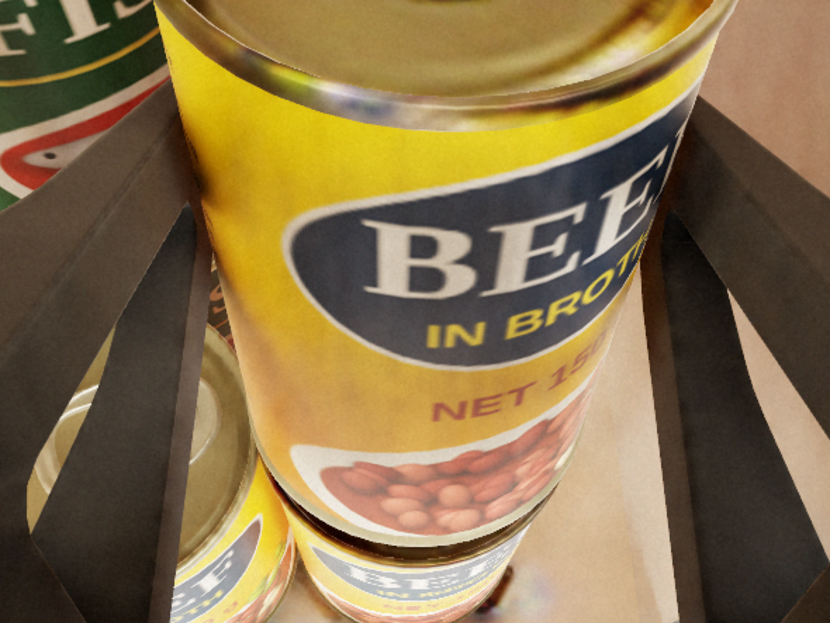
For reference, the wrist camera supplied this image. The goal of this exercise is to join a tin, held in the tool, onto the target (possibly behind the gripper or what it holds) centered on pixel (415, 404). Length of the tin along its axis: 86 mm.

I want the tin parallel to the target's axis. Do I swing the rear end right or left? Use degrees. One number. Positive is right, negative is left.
1
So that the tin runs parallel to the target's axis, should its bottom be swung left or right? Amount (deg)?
Left, 1°
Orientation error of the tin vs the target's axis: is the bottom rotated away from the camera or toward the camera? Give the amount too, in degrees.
Toward, 9°
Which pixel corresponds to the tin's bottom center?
[417, 388]
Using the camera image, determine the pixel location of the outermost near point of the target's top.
[401, 567]
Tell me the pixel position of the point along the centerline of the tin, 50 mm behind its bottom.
[428, 172]
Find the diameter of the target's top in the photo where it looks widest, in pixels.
323 px
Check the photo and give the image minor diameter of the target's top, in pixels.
305 px
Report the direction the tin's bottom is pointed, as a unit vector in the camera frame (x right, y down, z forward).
[-0.04, 0.54, 0.84]
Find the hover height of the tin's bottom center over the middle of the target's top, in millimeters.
8.3 mm
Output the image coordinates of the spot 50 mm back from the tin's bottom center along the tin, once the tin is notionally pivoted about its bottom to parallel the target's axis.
[431, 230]
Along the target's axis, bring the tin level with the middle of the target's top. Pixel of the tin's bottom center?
[416, 405]
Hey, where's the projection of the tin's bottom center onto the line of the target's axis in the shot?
[416, 386]
